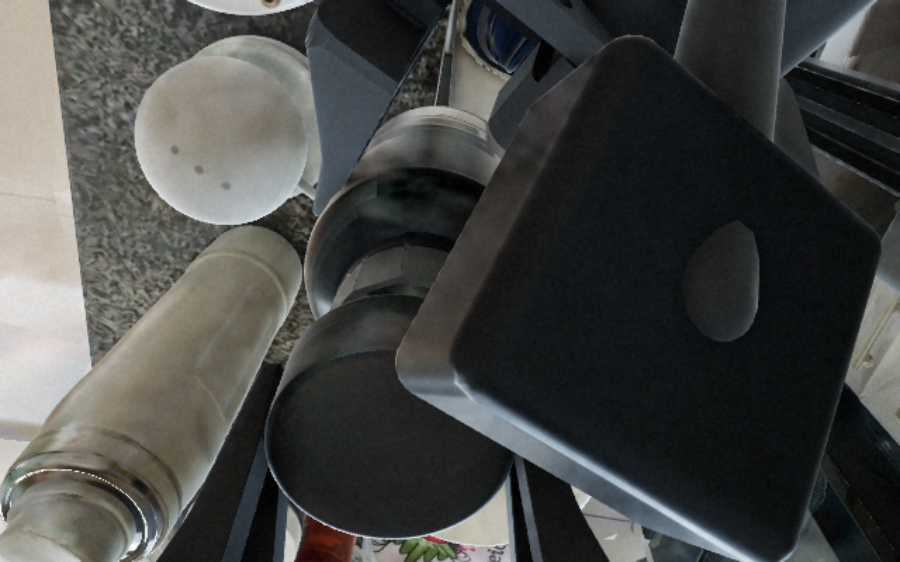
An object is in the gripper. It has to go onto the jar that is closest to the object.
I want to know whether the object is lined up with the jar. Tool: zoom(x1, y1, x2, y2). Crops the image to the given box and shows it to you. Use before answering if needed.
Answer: zoom(270, 190, 600, 520)
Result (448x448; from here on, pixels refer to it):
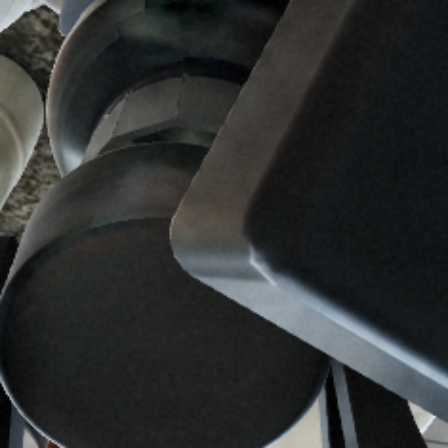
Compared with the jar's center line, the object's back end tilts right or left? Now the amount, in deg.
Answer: 3 deg right
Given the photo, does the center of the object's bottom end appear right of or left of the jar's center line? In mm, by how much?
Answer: 2.0 mm left
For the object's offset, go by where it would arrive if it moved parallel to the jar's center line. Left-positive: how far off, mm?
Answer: 2.0 mm
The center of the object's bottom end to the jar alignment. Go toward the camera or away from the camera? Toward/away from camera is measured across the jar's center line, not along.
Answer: toward
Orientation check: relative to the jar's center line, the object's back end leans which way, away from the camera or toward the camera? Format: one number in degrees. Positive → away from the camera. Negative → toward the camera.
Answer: -1
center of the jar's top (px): (190, 229)
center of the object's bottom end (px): (172, 269)
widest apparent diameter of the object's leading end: 297 px
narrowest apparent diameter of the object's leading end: 241 px
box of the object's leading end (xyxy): [22, 138, 318, 380]
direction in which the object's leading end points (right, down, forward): [-0.03, -0.46, 0.89]
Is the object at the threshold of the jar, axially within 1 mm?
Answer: no
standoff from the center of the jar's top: 8.7 mm
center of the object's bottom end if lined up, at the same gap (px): (186, 261)
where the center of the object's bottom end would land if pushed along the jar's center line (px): (177, 236)
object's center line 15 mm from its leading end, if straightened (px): (161, 335)
